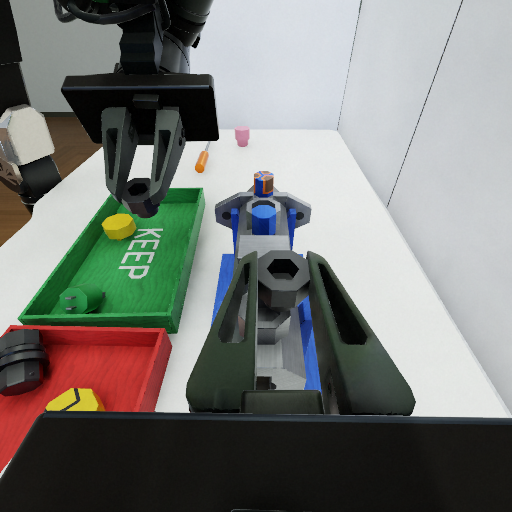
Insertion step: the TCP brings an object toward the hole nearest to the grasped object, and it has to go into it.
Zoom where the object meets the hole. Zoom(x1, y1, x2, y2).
zoom(230, 260, 330, 360)
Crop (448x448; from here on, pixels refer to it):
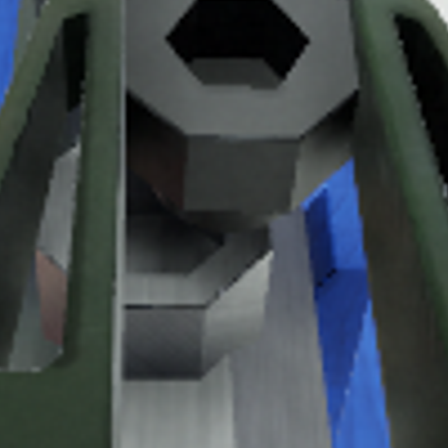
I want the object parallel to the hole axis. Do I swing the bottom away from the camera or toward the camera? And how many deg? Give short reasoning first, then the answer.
If it were straight, the object would be seen about 39° from end-on
It's seen about 38° from end-on
Its tail end leans 39 - 38 = 1° toward the camera, so its bottom points away from the camera
=> Toward, 1°
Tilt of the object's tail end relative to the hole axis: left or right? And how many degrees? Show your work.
Bottom at (225, 170)
20 mm back along its center line: (236, 46)
If it were straight, that would be at (235, 42)
The difference has a component of 0.9 px right
At about 10.1 px/mm, that's 0.9 / 10.1 = 0.1 mm
Its tail end leans asin(0.1 / 20) = 0° that way
=> 0°
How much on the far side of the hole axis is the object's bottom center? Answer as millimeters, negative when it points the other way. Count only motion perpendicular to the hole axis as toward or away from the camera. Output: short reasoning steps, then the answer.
Bottom at (225, 170), hole at (153, 207)
Gap along the axis ≈ 5.0 mm
Pushed straight in, it lands at (222, 198)
Its miss has a component of 13.3 px away from the camera
Scale that way ≈ 7.12 px/mm
Offset = 13.3 / 7.12 = 1.9 mm
=> 1.9
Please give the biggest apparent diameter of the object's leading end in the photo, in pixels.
152 px
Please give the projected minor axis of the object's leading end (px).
121 px
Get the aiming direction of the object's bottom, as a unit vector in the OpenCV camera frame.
[0.00, 0.72, 0.69]
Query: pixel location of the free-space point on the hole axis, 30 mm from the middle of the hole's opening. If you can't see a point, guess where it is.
(157, 15)
